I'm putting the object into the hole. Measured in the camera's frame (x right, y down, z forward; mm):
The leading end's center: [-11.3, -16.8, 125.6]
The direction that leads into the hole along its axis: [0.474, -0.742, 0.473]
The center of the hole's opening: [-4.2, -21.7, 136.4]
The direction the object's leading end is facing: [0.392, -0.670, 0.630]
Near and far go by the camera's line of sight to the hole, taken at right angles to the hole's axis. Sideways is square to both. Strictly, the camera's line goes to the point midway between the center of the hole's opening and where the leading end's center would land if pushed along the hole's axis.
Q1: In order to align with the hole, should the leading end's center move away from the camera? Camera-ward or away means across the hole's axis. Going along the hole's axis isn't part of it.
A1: Yes

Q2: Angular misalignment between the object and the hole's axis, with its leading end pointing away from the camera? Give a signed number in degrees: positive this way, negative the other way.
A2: 11.0

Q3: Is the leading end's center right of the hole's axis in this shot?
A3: No
